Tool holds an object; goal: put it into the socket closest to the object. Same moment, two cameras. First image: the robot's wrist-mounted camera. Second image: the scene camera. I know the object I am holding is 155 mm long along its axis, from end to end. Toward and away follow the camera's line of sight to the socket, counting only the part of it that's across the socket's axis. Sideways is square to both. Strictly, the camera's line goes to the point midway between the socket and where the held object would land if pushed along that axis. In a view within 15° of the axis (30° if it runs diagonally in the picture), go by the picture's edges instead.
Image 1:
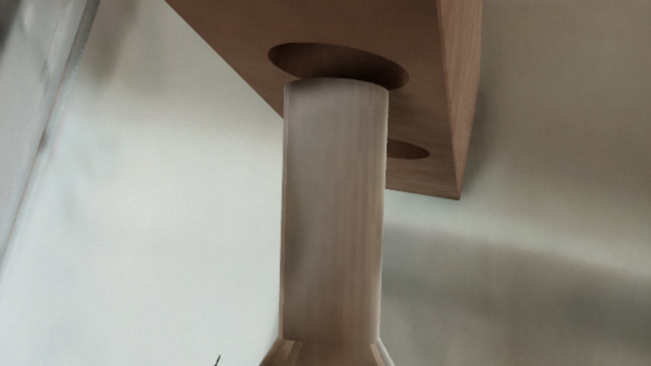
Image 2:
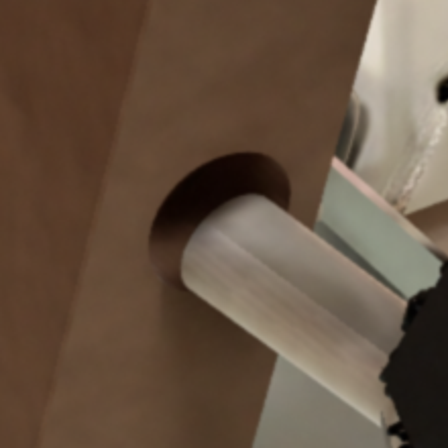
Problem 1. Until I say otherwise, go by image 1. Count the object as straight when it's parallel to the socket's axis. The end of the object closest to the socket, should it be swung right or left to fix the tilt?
It should be swung right.
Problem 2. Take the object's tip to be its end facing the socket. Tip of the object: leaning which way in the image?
Left
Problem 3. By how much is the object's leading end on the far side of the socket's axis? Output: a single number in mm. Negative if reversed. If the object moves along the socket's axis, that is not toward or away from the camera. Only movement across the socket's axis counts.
+1.8
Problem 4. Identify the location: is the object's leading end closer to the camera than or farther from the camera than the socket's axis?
Farther
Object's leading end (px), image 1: [336, 88]
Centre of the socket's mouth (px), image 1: [338, 68]
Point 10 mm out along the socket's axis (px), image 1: [326, 129]
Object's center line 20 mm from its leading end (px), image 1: [328, 212]
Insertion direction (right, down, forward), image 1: [0.19, -0.97, 0.14]
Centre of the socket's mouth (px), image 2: [220, 220]
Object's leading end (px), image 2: [227, 242]
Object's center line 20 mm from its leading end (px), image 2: [321, 319]
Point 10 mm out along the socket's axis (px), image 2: [260, 257]
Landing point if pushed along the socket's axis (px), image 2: [216, 232]
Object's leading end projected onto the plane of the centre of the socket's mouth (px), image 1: [339, 72]
